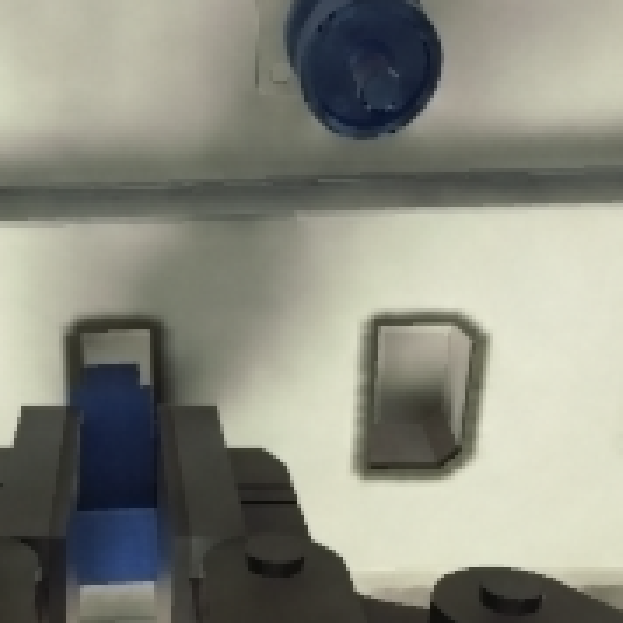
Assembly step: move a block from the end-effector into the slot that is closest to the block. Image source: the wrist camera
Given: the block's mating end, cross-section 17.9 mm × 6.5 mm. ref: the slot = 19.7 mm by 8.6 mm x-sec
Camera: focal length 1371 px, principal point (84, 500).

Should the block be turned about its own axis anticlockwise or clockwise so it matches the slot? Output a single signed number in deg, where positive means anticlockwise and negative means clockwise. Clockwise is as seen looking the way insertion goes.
-4
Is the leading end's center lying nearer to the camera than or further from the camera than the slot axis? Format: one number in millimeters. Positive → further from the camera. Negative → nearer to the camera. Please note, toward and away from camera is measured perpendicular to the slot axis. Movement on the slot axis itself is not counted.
2
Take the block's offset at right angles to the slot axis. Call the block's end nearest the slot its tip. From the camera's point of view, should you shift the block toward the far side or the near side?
The near side
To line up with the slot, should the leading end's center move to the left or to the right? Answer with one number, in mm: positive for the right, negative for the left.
0
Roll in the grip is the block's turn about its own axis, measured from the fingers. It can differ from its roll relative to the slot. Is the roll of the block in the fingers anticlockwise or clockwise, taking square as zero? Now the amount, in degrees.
Anticlockwise, 5 degrees
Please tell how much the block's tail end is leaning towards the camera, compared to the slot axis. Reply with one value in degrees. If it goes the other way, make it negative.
1
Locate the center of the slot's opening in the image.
(119, 404)
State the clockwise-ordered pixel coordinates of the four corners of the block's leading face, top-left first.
(85, 364), (138, 360), (149, 488), (99, 492)
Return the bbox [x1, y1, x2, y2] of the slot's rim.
[82, 332, 154, 473]
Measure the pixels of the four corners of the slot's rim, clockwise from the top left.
(82, 333), (153, 332), (154, 472), (86, 473)
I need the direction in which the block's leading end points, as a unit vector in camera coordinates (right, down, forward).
[0.03, -0.53, 0.85]
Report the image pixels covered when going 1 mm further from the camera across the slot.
7.1
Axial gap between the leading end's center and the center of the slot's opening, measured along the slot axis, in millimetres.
3 mm
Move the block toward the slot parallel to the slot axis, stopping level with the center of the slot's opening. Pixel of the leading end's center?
(118, 415)
